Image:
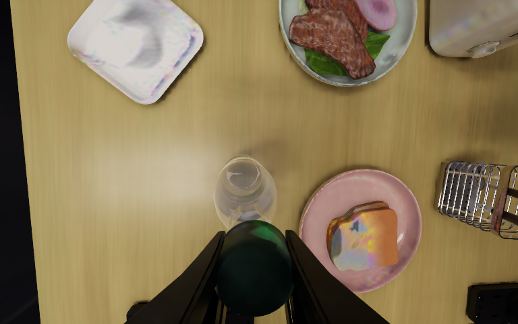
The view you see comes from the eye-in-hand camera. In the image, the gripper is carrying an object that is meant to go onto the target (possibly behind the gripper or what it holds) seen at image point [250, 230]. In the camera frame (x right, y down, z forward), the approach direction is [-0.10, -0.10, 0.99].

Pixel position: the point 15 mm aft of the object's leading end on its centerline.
(254, 275)
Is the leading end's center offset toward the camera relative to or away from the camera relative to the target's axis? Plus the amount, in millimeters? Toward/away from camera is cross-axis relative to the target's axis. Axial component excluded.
0.0 mm
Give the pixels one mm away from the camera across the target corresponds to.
1.7
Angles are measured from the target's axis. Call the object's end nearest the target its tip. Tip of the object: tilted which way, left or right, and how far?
3.5° to the right
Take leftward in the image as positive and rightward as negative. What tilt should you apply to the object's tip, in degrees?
3.5°
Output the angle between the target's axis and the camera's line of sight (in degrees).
24.7°
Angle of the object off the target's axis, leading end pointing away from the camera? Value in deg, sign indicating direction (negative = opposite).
2.3
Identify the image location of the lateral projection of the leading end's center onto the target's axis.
(254, 254)
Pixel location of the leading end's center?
(254, 254)
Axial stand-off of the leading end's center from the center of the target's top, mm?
24.7 mm
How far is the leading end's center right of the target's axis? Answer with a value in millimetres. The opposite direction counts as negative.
0.1
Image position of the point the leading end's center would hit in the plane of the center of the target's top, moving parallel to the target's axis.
(250, 230)
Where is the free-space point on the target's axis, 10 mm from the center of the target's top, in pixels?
(251, 239)
